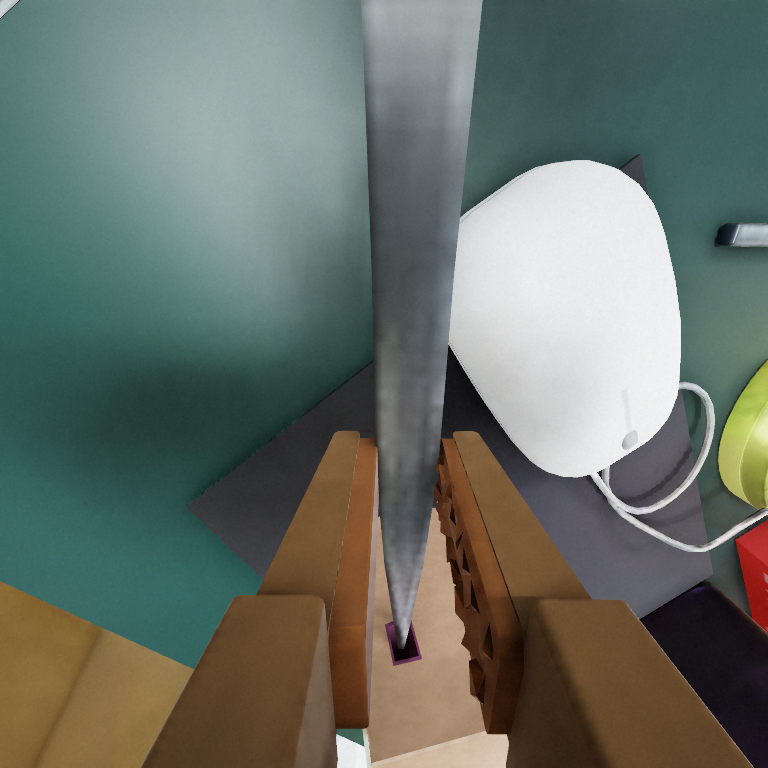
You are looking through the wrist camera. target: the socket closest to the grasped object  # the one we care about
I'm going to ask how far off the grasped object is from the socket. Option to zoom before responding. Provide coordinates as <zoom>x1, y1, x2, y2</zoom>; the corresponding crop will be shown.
<zoom>340, 550, 520, 730</zoom>
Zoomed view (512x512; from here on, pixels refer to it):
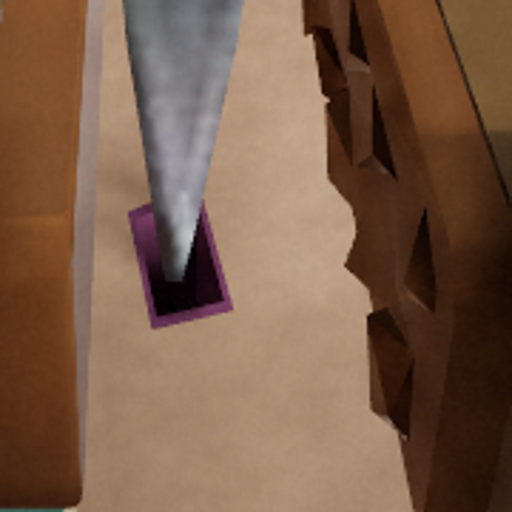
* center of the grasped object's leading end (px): (173, 239)
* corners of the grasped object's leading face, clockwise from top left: (163, 199), (181, 199), (183, 281), (164, 281)
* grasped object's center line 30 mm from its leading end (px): (178, 69)
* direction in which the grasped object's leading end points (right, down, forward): [0.01, 0.83, 0.56]
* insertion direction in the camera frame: [0.01, 0.91, 0.41]
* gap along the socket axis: 1.8 mm
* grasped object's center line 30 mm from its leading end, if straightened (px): (175, 12)
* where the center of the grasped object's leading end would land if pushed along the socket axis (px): (172, 250)
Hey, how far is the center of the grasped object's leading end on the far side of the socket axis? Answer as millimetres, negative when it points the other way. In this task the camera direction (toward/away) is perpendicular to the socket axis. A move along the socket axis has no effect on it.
0.5
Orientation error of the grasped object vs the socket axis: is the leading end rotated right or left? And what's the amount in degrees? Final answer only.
left, 0.5 degrees
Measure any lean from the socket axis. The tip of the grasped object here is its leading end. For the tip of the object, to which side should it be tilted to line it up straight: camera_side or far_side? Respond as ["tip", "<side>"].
["tip", "camera_side"]
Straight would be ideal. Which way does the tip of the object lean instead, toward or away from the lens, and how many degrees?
Away from the lens, 9.6°
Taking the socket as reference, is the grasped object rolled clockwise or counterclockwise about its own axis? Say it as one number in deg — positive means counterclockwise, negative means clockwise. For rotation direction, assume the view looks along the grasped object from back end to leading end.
-12.7
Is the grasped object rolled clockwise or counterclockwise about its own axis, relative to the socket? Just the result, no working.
clockwise
